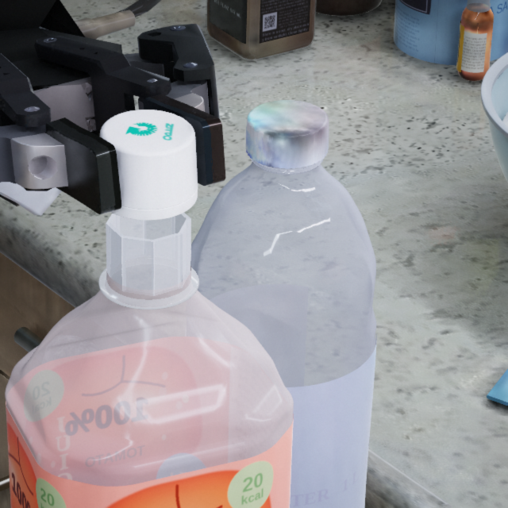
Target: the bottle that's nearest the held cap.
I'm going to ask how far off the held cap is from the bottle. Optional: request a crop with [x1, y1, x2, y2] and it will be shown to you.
[70, 110, 230, 270]
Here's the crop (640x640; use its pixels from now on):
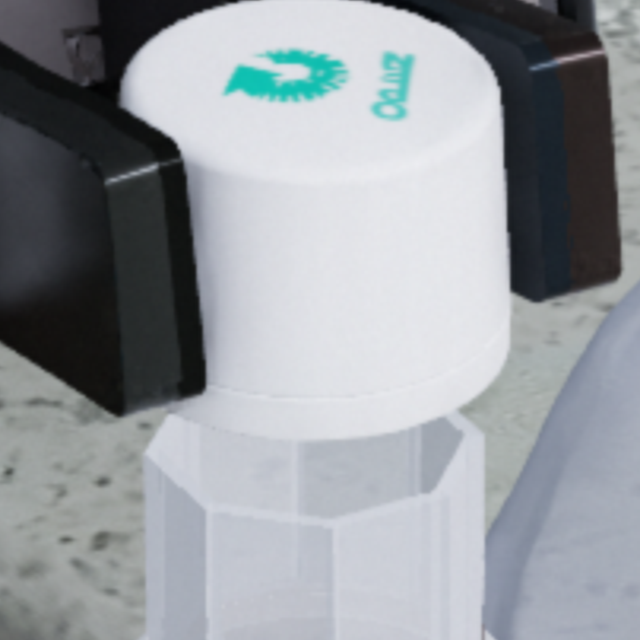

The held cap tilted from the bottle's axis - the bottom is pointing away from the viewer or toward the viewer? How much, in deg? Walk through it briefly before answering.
If it were straight, the held cap would be seen about 62° from end-on
It's seen about 59° from end-on
Its top leans 62 - 59 = 3° toward the viewer, so its bottom points away from the viewer
=> 3° away

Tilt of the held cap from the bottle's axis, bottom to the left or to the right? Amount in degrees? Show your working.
Bottom at (305, 337)
20 mm back along its center line: (310, 116)
If it were straight, that would be at (304, 111)
The difference has a component of 5.9 px to the right
At about 12.77 px/mm, that's 5.9 / 12.77 = 0.5 mm
Its top leans asin(0.5 / 20) = 1° that way, so its bottom points to the left
=> 1° left

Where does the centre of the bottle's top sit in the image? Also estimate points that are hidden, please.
(313, 443)

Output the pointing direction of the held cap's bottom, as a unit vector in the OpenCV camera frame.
[-0.05, 0.85, 0.53]

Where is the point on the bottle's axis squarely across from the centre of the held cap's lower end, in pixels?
(313, 347)

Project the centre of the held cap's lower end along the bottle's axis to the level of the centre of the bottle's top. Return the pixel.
(306, 432)

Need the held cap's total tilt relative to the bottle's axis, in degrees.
2
